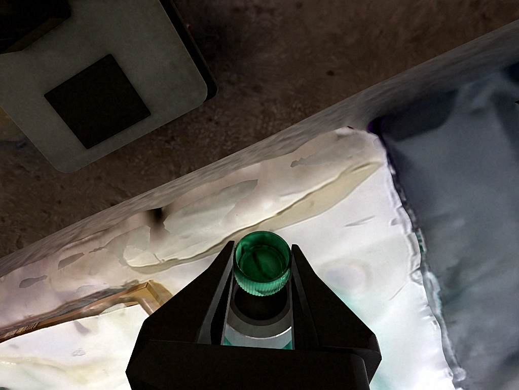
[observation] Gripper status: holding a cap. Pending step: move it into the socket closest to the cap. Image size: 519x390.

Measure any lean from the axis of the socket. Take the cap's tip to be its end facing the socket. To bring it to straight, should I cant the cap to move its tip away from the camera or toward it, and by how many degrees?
Tip toward the camera, 5.0°
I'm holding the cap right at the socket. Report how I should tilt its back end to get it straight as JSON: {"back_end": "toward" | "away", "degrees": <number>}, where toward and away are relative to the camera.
{"back_end": "away", "degrees": 5.0}
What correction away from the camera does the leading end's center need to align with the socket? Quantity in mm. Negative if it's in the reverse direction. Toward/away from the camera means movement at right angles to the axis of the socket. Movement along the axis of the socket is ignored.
-2.9
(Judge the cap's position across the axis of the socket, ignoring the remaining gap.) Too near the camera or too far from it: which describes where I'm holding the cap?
Too far from it.
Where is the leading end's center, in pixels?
(261, 269)
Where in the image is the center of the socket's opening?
(260, 293)
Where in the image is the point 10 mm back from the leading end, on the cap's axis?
(262, 261)
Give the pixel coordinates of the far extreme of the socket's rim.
(262, 269)
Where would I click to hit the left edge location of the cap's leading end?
(234, 267)
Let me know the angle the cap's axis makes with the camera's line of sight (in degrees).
25.7
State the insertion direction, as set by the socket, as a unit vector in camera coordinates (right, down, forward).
[-0.03, 0.69, 0.72]
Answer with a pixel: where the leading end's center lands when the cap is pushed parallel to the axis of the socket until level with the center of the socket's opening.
(260, 289)
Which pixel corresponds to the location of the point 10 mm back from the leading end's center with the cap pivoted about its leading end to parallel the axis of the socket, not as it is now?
(262, 260)
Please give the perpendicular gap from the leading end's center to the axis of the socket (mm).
2.9
